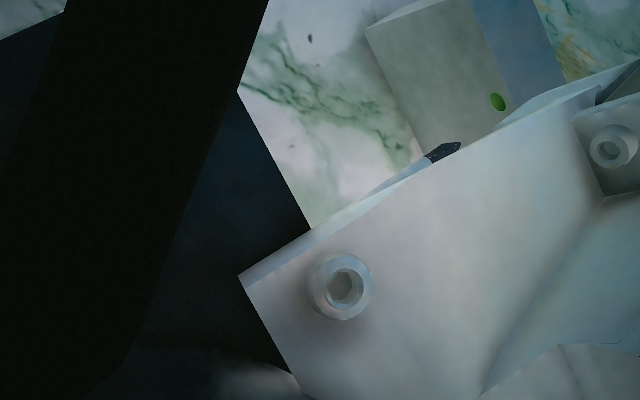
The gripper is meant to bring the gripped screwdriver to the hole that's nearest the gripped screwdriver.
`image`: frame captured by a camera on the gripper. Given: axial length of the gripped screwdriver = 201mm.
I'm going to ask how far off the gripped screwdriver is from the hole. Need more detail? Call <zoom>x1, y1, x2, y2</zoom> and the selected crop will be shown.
<zoom>370, 50, 520, 200</zoom>
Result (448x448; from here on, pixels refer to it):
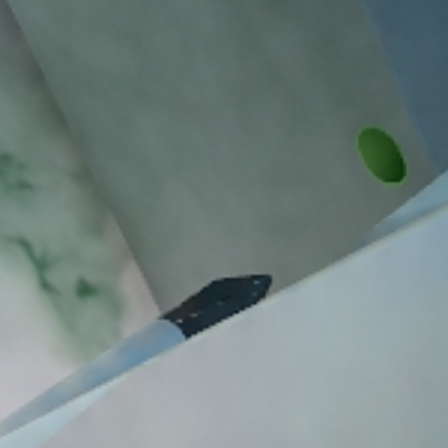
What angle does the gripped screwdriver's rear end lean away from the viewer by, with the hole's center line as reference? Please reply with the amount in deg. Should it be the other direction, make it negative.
-10
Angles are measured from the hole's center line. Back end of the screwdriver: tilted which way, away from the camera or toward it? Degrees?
Toward the camera, 10°
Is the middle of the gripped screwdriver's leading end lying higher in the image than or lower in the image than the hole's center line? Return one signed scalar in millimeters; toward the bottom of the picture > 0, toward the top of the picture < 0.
4
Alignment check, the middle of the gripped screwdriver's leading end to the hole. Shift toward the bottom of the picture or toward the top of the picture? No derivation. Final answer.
up
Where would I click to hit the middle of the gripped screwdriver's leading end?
[269, 278]
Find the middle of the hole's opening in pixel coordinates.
[381, 156]
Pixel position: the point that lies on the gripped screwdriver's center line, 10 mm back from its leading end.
[203, 321]
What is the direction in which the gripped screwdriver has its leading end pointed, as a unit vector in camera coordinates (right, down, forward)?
[0.76, -0.48, 0.43]
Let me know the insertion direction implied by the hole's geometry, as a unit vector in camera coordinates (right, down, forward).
[0.81, -0.53, 0.26]
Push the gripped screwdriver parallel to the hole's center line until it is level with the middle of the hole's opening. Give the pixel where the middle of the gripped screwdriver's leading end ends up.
[405, 185]
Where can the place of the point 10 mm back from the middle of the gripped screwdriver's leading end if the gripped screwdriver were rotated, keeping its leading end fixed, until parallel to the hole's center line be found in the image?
[196, 327]
